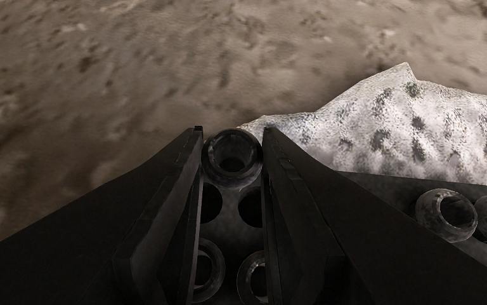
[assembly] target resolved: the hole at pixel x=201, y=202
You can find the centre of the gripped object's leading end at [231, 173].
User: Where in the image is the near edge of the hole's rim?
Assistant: [203, 223]
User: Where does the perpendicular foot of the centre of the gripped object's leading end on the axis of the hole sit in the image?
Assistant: [199, 196]
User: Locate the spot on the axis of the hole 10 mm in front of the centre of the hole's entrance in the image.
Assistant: [199, 196]
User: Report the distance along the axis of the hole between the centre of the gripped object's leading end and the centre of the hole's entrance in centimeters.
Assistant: 0.97 cm
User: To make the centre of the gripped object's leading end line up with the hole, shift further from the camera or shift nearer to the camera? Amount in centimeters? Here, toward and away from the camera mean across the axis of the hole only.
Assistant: 0.83 cm nearer
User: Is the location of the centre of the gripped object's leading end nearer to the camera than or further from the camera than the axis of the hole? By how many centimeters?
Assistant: 0.83 cm further
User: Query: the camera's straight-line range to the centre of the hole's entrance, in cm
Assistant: 12.2 cm
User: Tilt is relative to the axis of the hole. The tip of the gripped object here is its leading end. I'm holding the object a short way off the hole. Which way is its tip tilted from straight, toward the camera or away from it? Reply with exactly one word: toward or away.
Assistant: away
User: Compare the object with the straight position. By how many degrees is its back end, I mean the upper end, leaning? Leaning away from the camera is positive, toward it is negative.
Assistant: -6°
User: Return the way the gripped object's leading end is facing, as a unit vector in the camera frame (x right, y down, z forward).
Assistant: [-0.05, 0.32, 0.95]
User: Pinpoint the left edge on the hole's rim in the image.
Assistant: [179, 205]
